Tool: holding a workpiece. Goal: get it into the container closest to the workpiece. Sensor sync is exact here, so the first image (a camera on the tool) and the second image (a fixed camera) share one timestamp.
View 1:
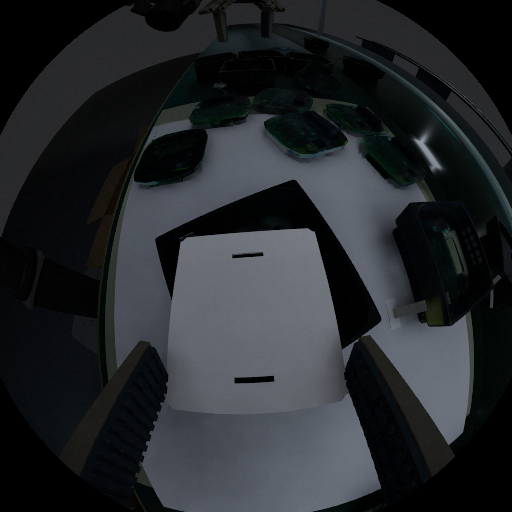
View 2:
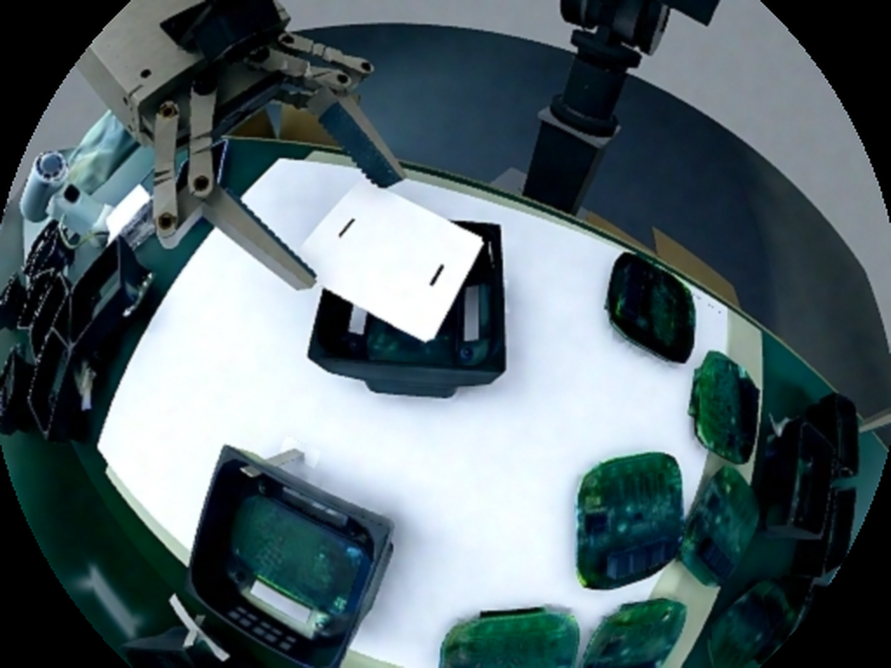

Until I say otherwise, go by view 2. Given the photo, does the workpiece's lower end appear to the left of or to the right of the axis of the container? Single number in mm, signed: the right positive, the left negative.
-8.3
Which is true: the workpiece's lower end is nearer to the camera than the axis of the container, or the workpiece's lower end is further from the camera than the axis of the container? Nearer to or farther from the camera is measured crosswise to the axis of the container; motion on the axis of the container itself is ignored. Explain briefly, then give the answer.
View 2: bottom at (390, 251), container at (412, 281)
View 1: bottom at (250, 312), container at (263, 280)
Let g be the gap along the axis, d the offset away from view 2's camera, and s the offset to the right in view 2
s ≈ -8.3 mm
In view 2 it looks 16.3 mm out along the axis: 0.55 g + 0.83 d + 0.04 s = 16.3
In view 1 it looks -12.7 mm out along the axis: 0.22 g - 0.64 d + 0.73 s = -12.7
Solving: g = 9.6 mm, d = 13.7 mm
=> Further
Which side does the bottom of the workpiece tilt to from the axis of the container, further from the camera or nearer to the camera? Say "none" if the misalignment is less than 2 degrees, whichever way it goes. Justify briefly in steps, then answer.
If it were straight, the workpiece would be seen about 39° from end-on
It's seen about 32° from end-on
Its upper end leans 39 - 32 = 7° nearer to the camera, so its bottom points further from the camera
=> Further
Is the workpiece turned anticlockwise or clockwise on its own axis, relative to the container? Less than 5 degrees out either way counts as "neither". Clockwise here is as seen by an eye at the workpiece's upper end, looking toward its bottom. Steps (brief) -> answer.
Across its bottom, its midline runs from (336, 223) to (448, 282)
Matched to the container, that would run from (326, 242) to (454, 262)
So it's rolled about 22° clockwise
=> Clockwise
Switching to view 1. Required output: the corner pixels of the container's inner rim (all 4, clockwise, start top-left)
(158, 239), (293, 181), (378, 319), (220, 402)
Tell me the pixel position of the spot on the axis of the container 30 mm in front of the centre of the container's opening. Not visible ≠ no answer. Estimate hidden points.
(263, 258)
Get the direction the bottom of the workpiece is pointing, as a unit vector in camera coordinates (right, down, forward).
[0.04, 0.55, 0.84]
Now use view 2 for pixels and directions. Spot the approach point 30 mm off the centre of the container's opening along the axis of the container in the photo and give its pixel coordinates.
(407, 242)
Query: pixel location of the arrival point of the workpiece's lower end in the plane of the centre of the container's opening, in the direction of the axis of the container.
(392, 262)
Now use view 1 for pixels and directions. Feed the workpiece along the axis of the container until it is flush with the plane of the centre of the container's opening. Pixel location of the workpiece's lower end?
(251, 313)
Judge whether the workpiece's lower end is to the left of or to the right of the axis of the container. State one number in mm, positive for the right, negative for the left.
-5.1
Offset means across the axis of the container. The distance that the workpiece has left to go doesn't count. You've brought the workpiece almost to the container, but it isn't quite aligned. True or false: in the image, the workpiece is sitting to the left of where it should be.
True
